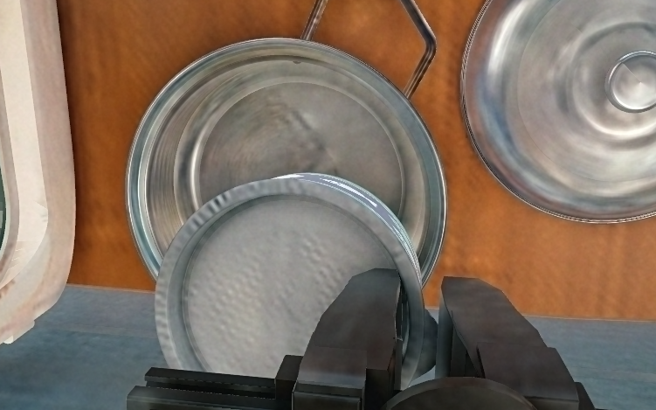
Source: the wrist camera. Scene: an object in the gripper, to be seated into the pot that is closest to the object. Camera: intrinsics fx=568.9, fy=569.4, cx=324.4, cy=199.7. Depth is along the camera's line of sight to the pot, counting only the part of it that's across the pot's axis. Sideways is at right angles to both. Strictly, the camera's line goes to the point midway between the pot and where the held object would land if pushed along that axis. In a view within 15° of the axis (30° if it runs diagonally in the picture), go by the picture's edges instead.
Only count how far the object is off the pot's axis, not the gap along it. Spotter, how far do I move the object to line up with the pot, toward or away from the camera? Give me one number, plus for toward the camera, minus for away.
+10 mm
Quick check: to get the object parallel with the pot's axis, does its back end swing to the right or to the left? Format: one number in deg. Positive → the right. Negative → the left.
+5
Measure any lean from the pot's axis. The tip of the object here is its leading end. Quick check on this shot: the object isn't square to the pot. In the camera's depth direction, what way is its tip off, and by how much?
Away from the camera, 5°
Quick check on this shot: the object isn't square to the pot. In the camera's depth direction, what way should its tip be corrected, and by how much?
Toward the camera, 5°
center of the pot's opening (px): (279, 208)
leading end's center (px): (309, 284)
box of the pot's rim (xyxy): [128, 46, 439, 352]
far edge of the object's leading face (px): (254, 371)
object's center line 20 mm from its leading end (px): (294, 304)
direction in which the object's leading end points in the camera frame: [0.16, -0.12, 0.98]
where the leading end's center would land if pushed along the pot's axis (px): (316, 268)
